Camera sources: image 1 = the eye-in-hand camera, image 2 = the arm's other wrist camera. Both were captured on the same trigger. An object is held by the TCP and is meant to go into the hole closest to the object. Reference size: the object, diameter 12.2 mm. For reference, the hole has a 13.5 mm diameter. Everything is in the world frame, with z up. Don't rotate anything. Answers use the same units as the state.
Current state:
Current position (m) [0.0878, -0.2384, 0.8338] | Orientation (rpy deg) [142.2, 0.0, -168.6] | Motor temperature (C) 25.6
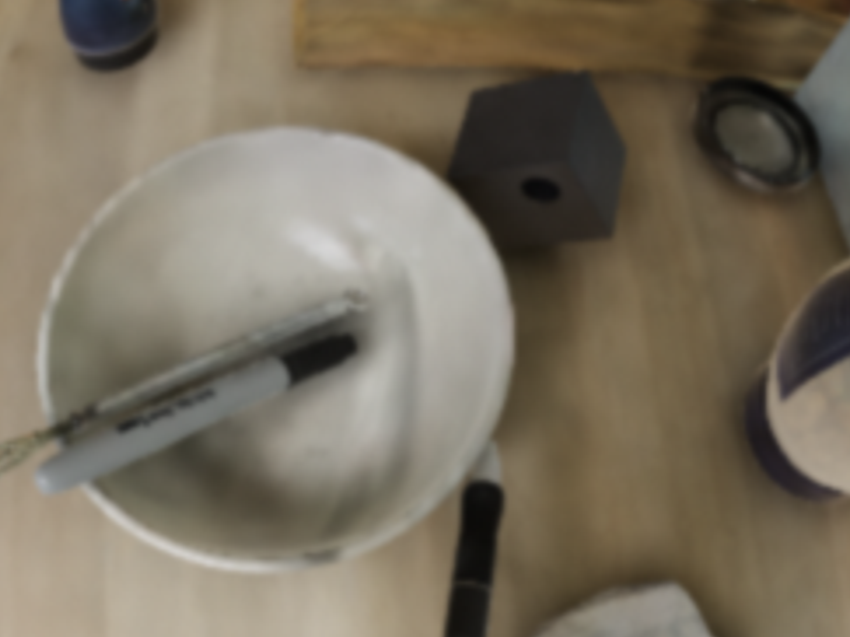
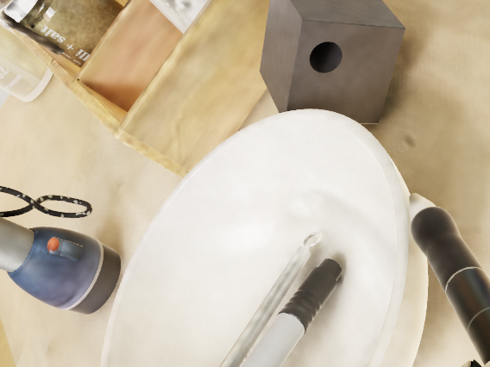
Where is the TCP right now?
[0.0878, -0.2384, 0.8338]
